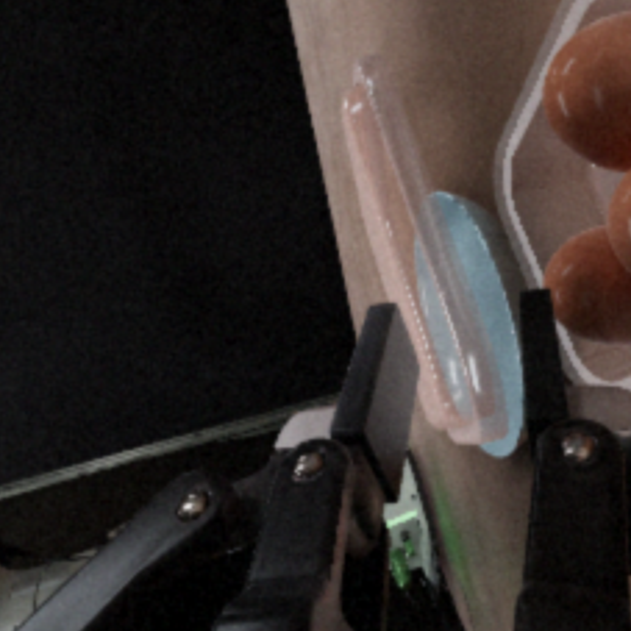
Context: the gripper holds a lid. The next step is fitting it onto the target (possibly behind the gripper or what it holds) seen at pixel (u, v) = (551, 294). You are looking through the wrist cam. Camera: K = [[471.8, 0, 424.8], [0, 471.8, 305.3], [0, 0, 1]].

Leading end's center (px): [428, 275]
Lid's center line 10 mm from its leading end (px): [397, 284]
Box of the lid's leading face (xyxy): [367, 8, 526, 440]
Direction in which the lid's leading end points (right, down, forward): [0.95, -0.29, 0.11]
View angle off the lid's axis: 82°

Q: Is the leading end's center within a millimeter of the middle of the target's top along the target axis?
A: No
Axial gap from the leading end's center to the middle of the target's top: 35.2 mm
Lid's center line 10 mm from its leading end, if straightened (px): [397, 282]
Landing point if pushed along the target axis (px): [528, 253]

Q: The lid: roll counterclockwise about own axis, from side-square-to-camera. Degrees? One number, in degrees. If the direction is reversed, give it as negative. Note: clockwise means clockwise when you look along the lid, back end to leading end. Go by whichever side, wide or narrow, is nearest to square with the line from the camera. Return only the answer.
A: 18

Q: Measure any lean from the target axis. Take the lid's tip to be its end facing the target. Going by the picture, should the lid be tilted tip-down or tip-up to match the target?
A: tip-down

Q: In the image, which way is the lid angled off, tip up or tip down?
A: Tip up

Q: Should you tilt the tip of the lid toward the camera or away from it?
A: away

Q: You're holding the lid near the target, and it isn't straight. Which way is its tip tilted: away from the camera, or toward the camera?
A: toward

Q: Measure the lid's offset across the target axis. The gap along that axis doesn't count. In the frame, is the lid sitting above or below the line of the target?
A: Above

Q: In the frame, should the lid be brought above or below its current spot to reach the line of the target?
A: Below

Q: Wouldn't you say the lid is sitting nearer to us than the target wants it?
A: No
